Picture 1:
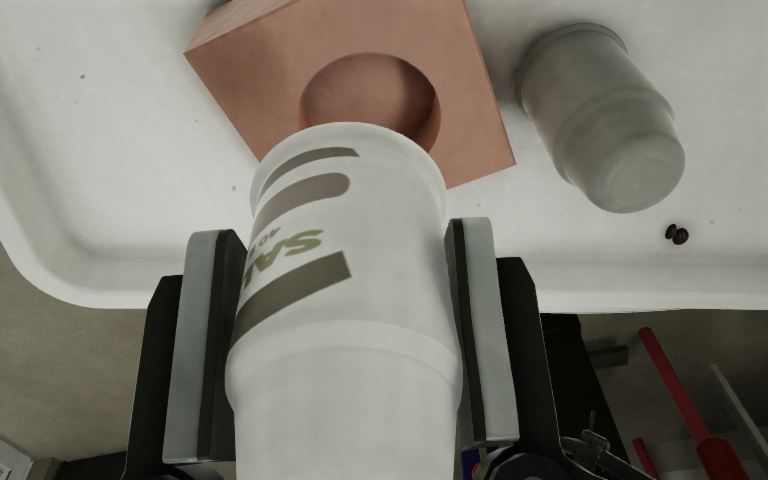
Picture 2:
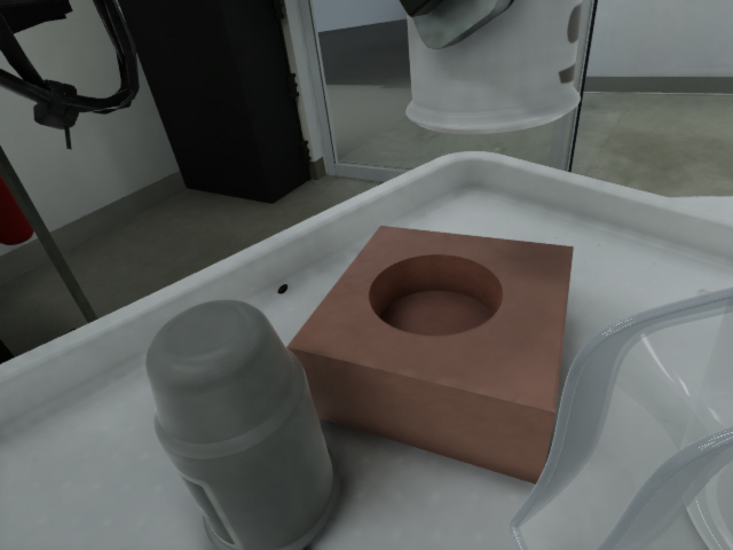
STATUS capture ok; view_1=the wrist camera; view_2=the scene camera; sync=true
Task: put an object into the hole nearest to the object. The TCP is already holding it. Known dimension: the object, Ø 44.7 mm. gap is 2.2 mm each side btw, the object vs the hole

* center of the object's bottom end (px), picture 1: (349, 202)
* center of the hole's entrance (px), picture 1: (369, 122)
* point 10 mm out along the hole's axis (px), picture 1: (370, 137)
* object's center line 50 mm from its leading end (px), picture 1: (347, 395)
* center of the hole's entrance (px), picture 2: (434, 290)
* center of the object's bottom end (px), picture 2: (488, 110)
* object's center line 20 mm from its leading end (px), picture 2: (490, 27)
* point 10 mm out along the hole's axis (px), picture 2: (433, 268)
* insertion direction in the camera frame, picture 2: [0.11, 0.82, 0.57]
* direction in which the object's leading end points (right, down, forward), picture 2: [0.13, 0.83, 0.55]
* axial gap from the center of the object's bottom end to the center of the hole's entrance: 66 mm
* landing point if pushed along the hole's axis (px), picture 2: (480, 300)
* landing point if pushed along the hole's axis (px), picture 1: (351, 77)
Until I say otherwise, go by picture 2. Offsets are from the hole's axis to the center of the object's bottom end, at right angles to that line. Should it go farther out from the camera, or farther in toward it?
Farther out from the camera, 5 mm.
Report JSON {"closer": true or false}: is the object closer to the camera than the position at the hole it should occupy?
{"closer": true}
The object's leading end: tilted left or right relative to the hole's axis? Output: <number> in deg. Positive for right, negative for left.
1
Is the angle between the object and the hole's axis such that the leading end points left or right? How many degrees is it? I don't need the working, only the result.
right, 1°
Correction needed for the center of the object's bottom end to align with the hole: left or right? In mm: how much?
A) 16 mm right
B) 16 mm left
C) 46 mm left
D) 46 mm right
B
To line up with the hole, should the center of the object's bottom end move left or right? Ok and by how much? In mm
left, 16 mm
